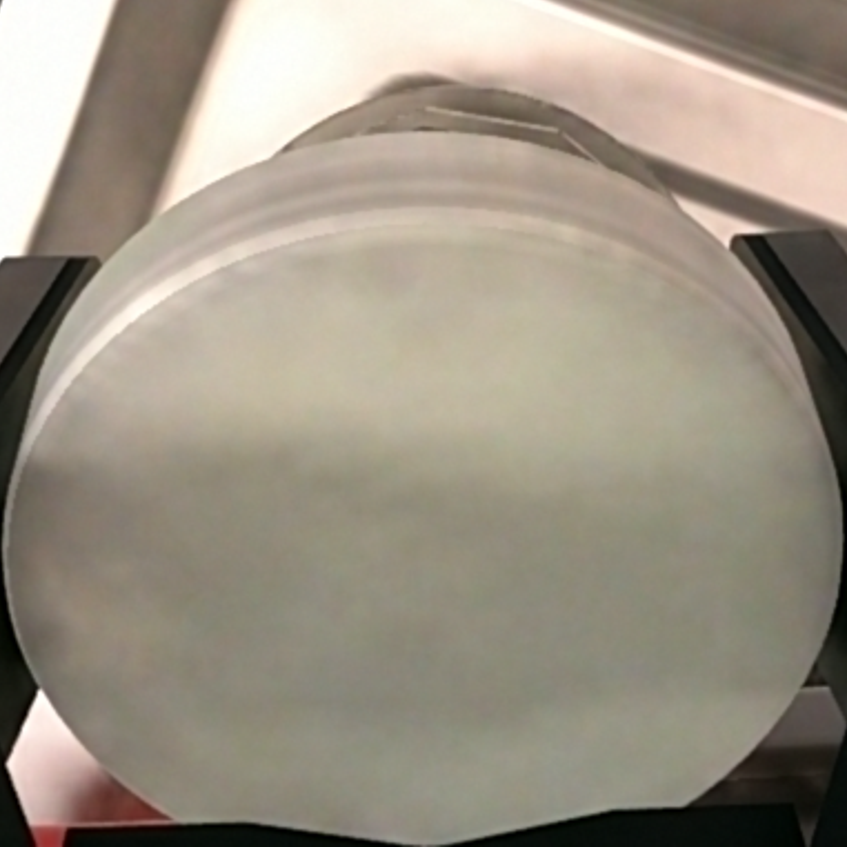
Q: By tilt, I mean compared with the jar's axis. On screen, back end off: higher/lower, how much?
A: Lower, 26°
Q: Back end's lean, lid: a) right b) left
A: a
